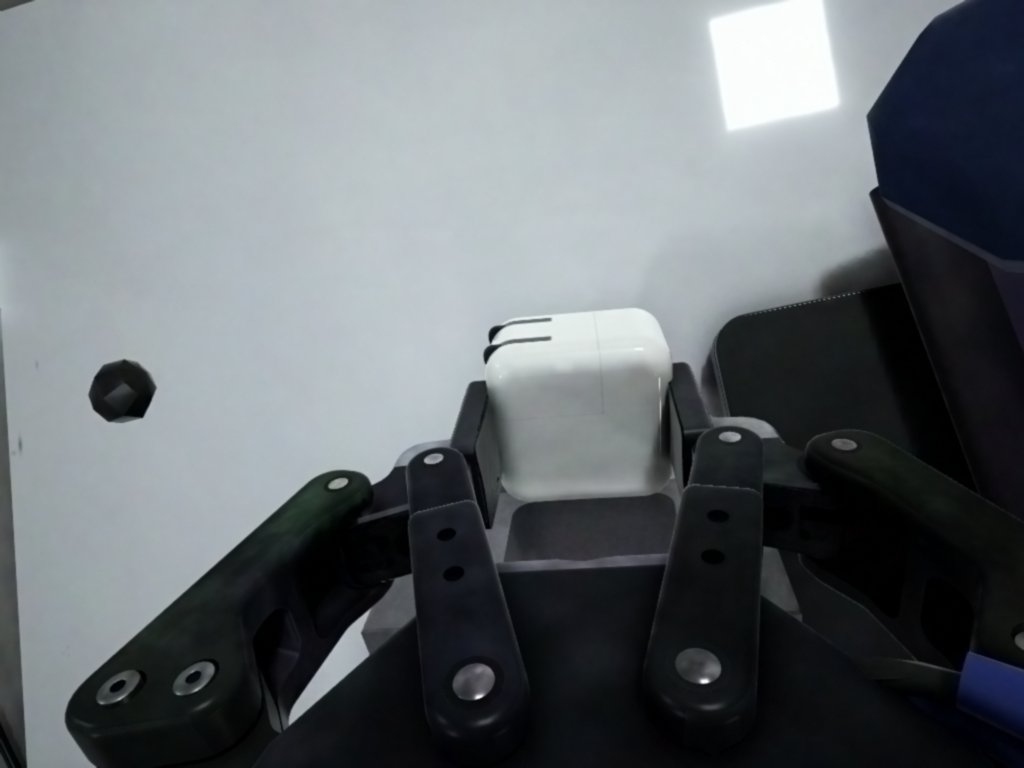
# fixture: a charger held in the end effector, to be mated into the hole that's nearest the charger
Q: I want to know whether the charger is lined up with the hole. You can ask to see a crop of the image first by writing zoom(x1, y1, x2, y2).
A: zoom(400, 330, 780, 710)
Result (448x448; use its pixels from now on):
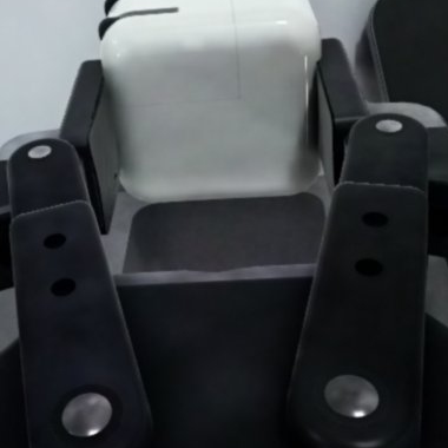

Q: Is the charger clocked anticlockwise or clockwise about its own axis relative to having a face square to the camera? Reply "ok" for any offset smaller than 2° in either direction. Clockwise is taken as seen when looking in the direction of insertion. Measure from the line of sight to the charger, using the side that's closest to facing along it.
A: ok

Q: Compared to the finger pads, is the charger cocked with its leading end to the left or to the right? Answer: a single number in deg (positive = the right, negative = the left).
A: -1

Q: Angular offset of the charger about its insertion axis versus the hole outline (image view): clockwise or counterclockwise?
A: counterclockwise

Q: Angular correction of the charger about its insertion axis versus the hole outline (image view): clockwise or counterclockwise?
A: clockwise

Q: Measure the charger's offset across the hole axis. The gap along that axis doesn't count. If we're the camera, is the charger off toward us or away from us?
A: away from us

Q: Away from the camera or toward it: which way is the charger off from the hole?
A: away

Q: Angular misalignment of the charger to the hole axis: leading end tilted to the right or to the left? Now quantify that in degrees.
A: 4° left

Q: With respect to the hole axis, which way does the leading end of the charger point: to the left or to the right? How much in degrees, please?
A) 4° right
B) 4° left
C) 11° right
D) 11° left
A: B

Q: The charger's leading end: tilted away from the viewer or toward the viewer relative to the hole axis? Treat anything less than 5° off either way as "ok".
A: ok

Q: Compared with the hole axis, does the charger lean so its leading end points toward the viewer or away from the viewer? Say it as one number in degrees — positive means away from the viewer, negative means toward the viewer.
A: +1

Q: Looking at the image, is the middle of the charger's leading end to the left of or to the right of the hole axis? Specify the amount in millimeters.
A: 1.1 mm right

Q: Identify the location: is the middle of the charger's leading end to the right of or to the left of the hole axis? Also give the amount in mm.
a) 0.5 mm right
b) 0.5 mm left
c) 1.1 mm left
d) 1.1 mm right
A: d

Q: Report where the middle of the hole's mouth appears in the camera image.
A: [225, 237]

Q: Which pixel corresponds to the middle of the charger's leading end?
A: [218, 171]

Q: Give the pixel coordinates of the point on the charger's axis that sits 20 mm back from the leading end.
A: [213, 99]

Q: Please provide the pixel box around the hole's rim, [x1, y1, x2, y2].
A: [118, 189, 336, 290]

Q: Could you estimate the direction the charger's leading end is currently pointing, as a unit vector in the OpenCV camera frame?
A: [0.12, 0.89, 0.45]

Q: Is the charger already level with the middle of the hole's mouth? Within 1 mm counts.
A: no

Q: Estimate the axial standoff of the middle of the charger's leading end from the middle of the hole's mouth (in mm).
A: 12.4

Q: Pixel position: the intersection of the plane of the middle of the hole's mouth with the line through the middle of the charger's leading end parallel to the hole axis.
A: [225, 212]
